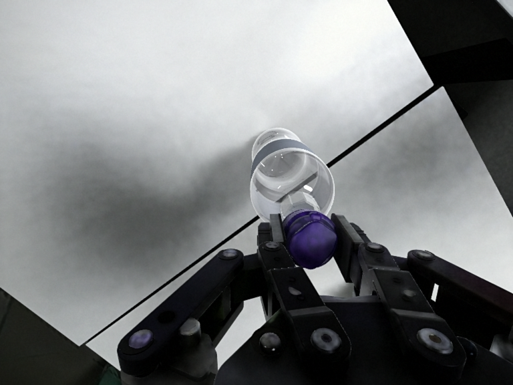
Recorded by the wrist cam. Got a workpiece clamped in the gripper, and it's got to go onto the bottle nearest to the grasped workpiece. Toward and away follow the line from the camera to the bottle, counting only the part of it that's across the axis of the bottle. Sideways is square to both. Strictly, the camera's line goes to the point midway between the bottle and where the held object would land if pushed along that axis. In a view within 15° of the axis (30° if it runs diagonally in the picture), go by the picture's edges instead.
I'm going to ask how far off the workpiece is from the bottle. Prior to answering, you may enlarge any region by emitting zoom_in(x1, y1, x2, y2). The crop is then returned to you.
zoom_in(230, 170, 350, 290)
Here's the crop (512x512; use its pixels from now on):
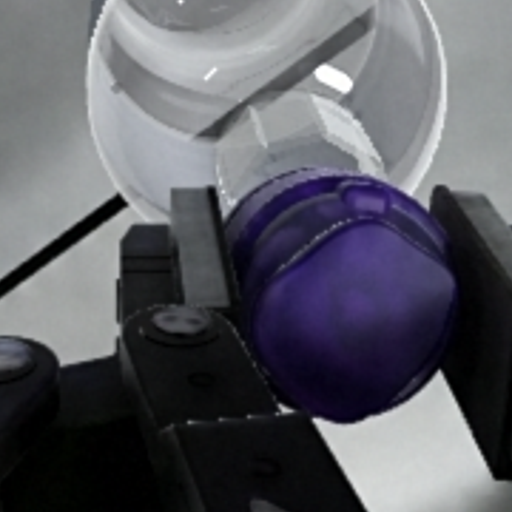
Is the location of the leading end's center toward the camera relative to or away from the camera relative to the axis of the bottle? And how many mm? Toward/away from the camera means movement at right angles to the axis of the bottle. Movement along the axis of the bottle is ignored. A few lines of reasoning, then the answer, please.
Leading end at (320, 280), bottle at (308, 210)
Gap along the axis ≈ 21.5 mm
Pushed straight on, it lands at (296, 215)
Its miss has a component of 0.9 px away from the camera
Scale that way ≈ 5.74 px/mm
Offset = 0.9 / 5.74 = 0.2 mm
Answer: Away, 0.2 mm
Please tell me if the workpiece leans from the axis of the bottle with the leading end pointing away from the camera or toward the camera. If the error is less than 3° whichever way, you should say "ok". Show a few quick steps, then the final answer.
Leading end at (320, 280)
20 mm back along its center line: (347, 306)
If it were straight, that would be at (347, 357)
The difference has a component of 43.6 px toward the camera
At about 7.02 px/mm, that's 43.6 / 7.02 = 6.2 mm
Its back end leans asin(6.2 / 20) = 18° that way, so its leading end points away from the camera
Answer: Away
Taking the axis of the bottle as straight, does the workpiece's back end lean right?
Yes
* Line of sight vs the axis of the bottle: 27°
